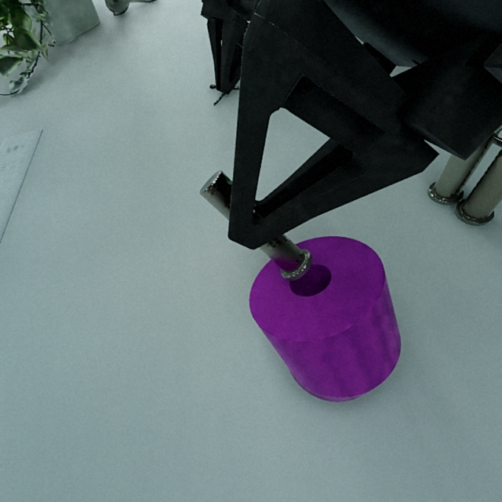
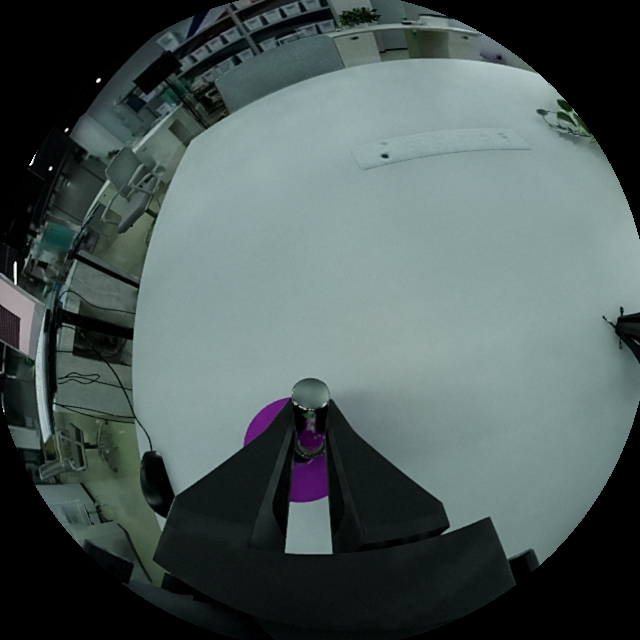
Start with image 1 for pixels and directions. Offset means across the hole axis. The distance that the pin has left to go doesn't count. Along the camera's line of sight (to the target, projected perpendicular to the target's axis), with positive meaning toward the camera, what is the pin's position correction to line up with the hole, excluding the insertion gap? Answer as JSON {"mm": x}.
{"mm": 8.0}

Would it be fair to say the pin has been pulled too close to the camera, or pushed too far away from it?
pushed

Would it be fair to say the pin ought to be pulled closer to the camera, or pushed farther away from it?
pulled

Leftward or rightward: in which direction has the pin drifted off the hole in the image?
Leftward

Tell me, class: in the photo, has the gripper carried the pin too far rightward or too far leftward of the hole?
It has carried it too far leftward.

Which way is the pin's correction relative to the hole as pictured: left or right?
Right

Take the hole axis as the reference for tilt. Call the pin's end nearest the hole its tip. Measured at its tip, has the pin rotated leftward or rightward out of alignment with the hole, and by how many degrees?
Rightward, 17°

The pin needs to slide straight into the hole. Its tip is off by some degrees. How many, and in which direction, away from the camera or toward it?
4 degrees, toward the camera.

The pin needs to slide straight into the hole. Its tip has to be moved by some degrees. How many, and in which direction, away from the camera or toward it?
4 degrees, away from the camera.

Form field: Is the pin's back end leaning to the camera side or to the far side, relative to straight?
The back end leans 4° to the far side.
